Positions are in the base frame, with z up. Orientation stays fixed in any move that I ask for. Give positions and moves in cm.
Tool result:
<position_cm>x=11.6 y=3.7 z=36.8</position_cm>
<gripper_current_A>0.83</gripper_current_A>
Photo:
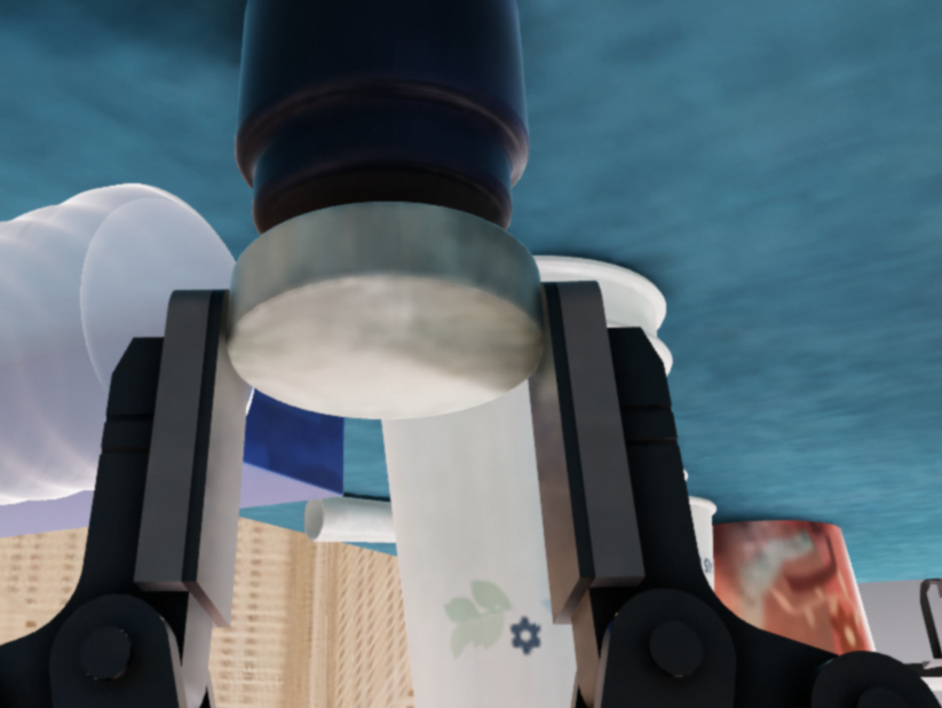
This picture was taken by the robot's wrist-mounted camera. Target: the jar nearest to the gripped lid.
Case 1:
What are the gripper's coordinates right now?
x=11.6 y=3.7 z=36.8
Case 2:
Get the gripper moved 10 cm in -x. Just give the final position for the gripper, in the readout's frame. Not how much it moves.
x=1.6 y=3.7 z=36.8
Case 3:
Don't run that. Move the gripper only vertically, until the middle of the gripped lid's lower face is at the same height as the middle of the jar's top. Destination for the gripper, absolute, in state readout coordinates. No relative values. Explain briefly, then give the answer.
Now at x=11.6 y=3.7 z=36.8
Move by x=0.0 y=0.0 z=-0.8
x: 11.6 + 0.0 = 11.6
y: 3.7 + 0.0 = 3.7
z: 36.8 - 0.8 = 36.0
Final answer: x=11.6 y=3.7 z=36.0
